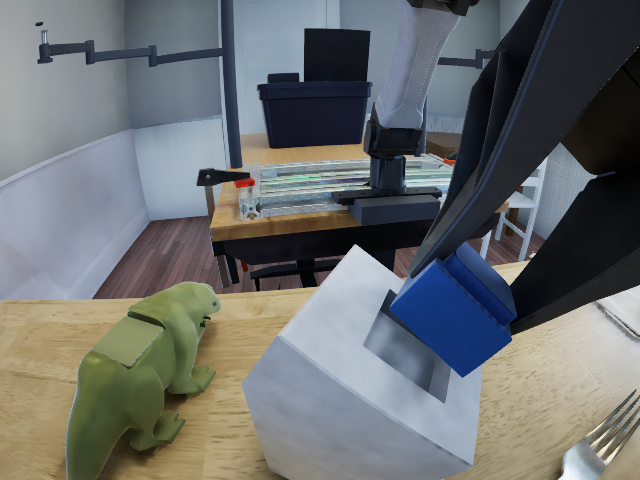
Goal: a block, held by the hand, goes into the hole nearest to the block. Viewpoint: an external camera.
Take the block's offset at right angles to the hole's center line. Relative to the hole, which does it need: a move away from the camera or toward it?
toward

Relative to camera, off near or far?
Far

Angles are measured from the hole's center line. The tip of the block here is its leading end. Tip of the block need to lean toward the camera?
No

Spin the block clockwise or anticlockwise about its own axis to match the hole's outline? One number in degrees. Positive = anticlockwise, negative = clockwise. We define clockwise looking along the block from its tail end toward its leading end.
+7

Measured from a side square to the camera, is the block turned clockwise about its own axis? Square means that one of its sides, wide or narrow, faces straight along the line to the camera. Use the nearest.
no
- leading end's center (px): (434, 320)
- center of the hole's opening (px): (415, 342)
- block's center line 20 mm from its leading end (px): (478, 281)
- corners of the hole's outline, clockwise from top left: (389, 288), (455, 338), (445, 404), (362, 345)
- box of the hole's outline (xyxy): [362, 288, 455, 404]
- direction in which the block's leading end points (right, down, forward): [-0.54, 0.71, 0.46]
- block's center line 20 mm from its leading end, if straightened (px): (475, 281)
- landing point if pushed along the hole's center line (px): (420, 333)
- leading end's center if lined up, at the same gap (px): (430, 329)
